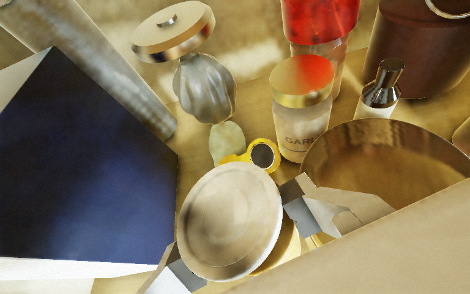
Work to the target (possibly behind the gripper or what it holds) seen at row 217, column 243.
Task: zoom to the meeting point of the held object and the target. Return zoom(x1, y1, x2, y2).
zoom(150, 84, 360, 294)
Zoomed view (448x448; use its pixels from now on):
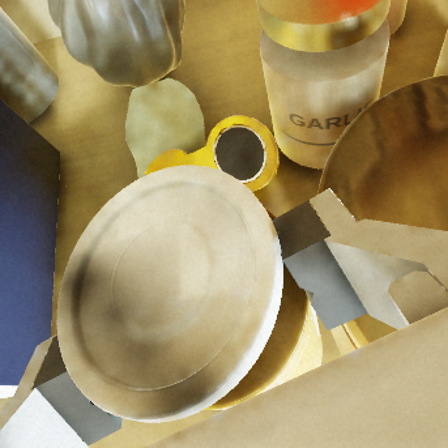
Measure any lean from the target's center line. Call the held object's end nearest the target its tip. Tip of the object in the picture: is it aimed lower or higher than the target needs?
lower
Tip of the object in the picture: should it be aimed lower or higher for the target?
higher
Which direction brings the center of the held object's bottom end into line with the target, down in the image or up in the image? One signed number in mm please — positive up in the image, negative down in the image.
+1.4
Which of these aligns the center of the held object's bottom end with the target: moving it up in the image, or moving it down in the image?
Up
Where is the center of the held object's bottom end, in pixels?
(166, 277)
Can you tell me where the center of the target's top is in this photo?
(200, 285)
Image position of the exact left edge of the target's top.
(104, 292)
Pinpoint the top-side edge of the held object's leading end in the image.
(174, 176)
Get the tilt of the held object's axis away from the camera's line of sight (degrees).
37 degrees
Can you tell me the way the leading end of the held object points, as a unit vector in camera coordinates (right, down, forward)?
[0.47, 0.58, 0.67]
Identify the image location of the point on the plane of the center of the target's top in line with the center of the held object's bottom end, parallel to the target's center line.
(185, 292)
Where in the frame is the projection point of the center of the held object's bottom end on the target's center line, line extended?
(182, 269)
